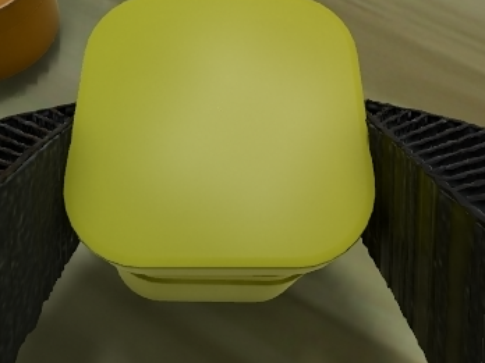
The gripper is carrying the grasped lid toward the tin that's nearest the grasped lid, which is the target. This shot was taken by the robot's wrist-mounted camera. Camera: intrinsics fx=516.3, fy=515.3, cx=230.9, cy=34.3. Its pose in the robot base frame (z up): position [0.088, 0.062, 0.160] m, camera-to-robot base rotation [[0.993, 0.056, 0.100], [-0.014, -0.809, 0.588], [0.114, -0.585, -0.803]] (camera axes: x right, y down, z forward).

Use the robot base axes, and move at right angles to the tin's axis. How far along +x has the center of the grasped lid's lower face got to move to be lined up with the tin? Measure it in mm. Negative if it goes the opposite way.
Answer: +2.5
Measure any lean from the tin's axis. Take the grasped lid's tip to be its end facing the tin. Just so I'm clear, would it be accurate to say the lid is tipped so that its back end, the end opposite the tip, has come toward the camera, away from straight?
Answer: Yes
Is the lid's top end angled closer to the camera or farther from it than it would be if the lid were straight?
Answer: It's angled closer to the camera.
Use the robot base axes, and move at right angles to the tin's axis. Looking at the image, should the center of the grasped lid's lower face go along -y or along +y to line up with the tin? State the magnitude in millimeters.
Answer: +y, 4.2 mm
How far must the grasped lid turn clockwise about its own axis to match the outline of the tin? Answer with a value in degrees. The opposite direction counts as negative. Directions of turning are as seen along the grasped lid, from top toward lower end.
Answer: 0
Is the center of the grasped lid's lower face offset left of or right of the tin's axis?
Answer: left
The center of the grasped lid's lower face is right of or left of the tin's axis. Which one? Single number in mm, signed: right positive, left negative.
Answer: -1.5
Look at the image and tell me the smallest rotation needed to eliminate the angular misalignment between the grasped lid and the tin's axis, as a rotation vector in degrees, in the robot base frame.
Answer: [-6, 6, 0]
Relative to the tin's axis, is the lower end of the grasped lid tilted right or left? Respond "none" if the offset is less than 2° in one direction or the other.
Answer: right
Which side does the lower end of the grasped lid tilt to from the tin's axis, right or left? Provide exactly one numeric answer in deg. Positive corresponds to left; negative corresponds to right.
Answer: -5
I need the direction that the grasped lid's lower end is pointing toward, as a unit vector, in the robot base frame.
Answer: [0.10, 0.10, -0.99]
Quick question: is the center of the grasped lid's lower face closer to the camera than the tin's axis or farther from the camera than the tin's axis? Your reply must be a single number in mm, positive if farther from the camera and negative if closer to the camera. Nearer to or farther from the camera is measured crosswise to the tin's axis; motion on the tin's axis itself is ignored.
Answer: -4.7
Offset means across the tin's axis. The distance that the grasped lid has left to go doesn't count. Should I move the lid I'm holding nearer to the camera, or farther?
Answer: I should move it farther.
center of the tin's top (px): (219, 163)
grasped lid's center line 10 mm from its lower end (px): (220, 112)
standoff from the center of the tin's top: 28.5 mm
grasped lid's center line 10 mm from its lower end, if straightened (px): (226, 107)
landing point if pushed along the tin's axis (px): (209, 179)
